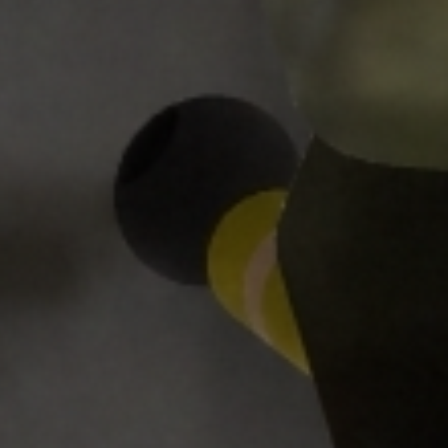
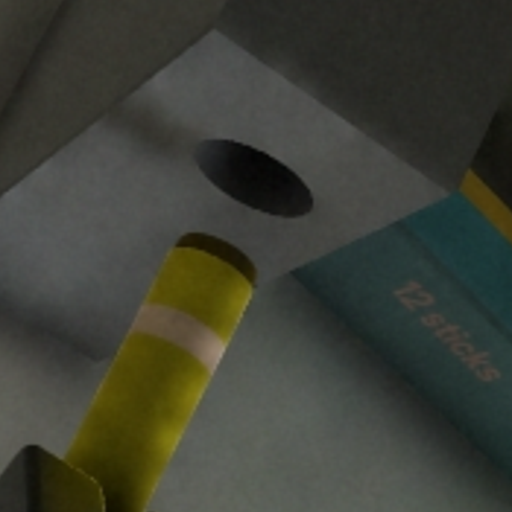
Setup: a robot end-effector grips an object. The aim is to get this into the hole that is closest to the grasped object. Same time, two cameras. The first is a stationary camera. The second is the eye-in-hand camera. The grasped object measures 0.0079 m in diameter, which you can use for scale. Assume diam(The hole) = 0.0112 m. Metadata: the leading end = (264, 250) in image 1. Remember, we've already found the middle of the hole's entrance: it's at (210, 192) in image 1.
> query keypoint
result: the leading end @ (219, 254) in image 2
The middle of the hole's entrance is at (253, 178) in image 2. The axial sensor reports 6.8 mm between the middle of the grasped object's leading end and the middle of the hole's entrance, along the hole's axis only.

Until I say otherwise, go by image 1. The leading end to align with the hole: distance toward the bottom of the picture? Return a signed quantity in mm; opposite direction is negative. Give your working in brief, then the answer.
Leading end at (264, 250), hole at (210, 192)
Gap along the axis ≈ 6.8 mm
Pushed straight in, it lands at (222, 219)
Its miss has a component of 28.9 px toward the bottom of the picture
Scale that way ≈ 16.99 px/mm
Offset = 28.9 / 16.99 = 1.7 mm
So: -1.7
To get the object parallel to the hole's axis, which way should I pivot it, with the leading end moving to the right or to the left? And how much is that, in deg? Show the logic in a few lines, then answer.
Leading end at (264, 250)
10 mm back along its center line: (329, 297)
If it were straight, that would be at (329, 298)
The difference has a component of 0.1 px to the left
At about 18.04 px/mm, that's 0.1 / 18.04 = 0.0 mm
Its tail end leans asin(0.0 / 10) = 0° that way
So: 0°
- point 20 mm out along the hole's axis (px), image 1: (338, 285)
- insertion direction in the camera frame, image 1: [-0.51, -0.36, 0.79]
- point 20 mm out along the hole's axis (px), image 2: (153, 377)
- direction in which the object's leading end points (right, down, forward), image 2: [0.41, -0.88, 0.25]
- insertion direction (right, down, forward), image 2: [0.41, -0.88, 0.25]
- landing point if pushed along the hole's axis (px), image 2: (253, 188)
